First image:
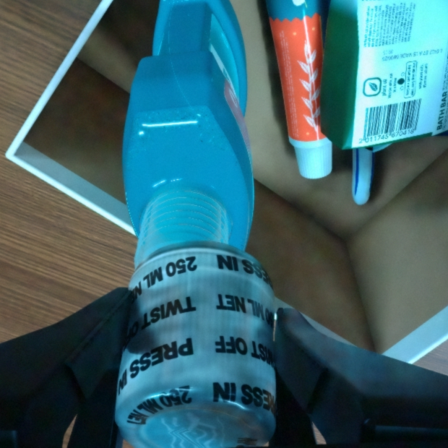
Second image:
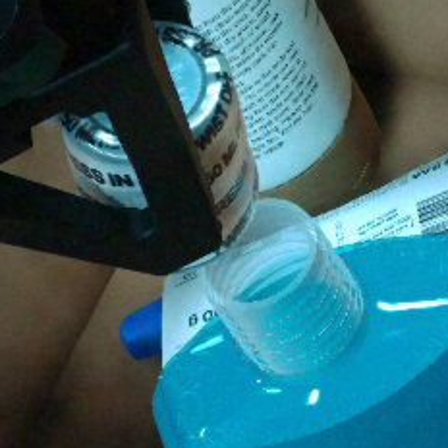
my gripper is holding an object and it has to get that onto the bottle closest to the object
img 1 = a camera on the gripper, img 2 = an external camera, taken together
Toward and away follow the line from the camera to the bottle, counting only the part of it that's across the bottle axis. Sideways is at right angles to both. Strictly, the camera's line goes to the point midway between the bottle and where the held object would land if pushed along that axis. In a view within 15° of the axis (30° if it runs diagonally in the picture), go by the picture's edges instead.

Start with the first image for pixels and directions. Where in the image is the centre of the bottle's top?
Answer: [180, 277]

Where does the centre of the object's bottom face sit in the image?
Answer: [201, 281]

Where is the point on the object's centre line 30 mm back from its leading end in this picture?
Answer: [196, 403]

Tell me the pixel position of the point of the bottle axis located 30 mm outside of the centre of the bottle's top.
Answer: [171, 365]

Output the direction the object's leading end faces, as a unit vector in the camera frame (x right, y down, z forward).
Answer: [0.03, -0.74, 0.67]

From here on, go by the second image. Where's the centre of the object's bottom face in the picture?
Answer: [173, 207]

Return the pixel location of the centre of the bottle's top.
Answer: [256, 253]

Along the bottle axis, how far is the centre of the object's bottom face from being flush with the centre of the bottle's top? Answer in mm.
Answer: 13.6 mm

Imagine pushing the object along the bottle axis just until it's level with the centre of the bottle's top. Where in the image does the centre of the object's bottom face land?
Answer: [200, 245]

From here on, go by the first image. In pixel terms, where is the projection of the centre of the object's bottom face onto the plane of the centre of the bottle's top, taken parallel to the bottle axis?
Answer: [203, 246]

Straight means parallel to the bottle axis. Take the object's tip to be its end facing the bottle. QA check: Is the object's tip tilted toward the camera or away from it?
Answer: The tip is tilted 13° toward the camera.

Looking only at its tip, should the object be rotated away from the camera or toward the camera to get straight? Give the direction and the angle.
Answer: Away from the camera, 13°

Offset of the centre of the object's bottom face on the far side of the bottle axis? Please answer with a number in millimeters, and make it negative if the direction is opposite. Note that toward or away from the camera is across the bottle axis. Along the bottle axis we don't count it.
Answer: -10.6

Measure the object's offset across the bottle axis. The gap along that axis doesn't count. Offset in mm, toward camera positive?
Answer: 10.6 mm

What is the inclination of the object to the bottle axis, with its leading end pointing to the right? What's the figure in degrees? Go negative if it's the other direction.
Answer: -1

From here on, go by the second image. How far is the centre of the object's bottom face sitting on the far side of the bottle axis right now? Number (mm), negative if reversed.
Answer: 9.0

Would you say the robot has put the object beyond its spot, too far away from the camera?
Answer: Yes
